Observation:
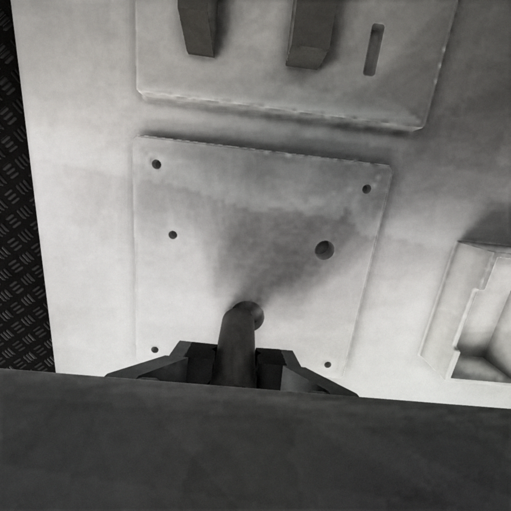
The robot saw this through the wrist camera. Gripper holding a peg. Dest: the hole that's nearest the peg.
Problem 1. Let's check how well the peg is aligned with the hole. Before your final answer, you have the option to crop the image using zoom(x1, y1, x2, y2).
zoom(170, 250, 330, 410)
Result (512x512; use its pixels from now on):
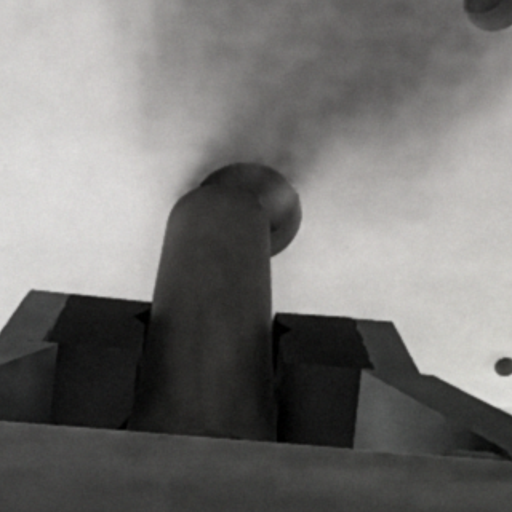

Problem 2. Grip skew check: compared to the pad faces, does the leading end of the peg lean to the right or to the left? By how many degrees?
0°

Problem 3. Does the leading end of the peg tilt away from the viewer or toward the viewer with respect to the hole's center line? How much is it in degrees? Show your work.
Leading end at [218, 228]
30 mm back along its center line: [207, 363]
If it were straight, that would be at [205, 359]
The difference has a component of 3.6 px away from the viewer
At about 7.03 px/mm, that's 3.6 / 7.03 = 0.5 mm
Its rear end leans asin(0.5 / 30) = 1° that way, so its leading end points toward the viewer
=> Toward, 1°

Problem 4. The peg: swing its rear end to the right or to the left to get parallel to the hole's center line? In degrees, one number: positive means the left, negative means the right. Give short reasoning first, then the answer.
Leading end at [218, 228]
30 mm back along its center line: [207, 363]
If it were straight, that would be at [205, 359]
The difference has a component of 2.7 px to the right
At about 8.35 px/mm, that's 2.7 / 8.35 = 0.3 mm
Its rear end leans asin(0.3 / 30) = 1° that way, so its leading end points to the left
=> +1

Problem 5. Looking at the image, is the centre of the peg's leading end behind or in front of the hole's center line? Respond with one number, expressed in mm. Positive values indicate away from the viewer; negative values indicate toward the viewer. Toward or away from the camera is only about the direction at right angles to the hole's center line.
+2.5

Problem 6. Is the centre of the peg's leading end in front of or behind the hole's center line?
Behind

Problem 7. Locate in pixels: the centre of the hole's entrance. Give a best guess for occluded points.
[246, 213]

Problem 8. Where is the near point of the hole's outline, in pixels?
[250, 163]

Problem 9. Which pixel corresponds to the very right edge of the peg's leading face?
[269, 231]

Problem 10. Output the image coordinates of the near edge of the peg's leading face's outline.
[221, 182]

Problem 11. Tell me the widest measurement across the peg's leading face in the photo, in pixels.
103 px

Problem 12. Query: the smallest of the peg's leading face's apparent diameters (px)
90 px

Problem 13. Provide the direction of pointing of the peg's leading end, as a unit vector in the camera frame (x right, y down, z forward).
[-0.02, -0.29, 0.96]

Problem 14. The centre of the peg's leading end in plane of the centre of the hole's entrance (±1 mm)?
Yes

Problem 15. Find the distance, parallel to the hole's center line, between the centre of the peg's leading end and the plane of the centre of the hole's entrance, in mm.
0.7 mm

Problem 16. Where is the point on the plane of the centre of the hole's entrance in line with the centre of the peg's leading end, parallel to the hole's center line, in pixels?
[218, 226]
